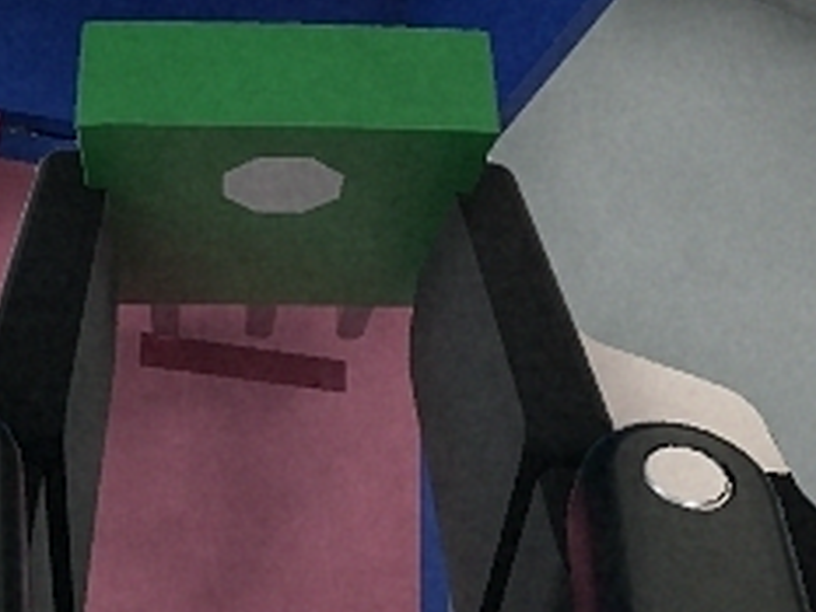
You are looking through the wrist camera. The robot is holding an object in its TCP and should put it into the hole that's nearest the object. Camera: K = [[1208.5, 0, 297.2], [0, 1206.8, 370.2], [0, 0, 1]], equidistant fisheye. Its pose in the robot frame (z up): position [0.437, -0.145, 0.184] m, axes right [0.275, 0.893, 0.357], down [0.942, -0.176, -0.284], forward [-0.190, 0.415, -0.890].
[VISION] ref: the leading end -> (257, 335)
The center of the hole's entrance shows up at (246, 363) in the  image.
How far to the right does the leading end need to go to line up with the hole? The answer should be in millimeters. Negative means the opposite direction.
0
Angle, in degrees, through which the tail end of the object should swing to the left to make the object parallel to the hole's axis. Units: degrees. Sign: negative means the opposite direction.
-17
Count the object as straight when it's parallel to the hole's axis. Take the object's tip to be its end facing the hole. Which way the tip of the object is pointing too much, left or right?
It points too much to the right.
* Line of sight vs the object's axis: 21 degrees
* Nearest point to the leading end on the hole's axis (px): (256, 354)
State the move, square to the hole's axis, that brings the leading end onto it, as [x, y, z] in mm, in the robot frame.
[2.1, -0.8, 0.0]
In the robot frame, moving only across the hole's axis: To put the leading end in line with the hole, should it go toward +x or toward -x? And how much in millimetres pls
+x, 2 mm
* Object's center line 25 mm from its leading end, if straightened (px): (344, 253)
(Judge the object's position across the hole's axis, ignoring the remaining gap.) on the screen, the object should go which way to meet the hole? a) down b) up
a
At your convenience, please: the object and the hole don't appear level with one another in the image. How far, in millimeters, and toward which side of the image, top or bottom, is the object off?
Toward the top, 2 mm
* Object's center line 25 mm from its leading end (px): (268, 242)
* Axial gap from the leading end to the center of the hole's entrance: 3 mm
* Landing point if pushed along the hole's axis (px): (247, 345)
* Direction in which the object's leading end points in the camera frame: [-0.07, 0.32, 0.94]
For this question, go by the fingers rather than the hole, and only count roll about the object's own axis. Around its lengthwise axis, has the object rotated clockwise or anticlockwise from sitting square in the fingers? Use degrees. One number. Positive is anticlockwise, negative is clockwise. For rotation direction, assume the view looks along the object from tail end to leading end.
2
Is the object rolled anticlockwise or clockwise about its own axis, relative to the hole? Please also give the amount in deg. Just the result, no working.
Anticlockwise, 2 degrees
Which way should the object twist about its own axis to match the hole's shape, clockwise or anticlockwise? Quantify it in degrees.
Clockwise, 2 degrees
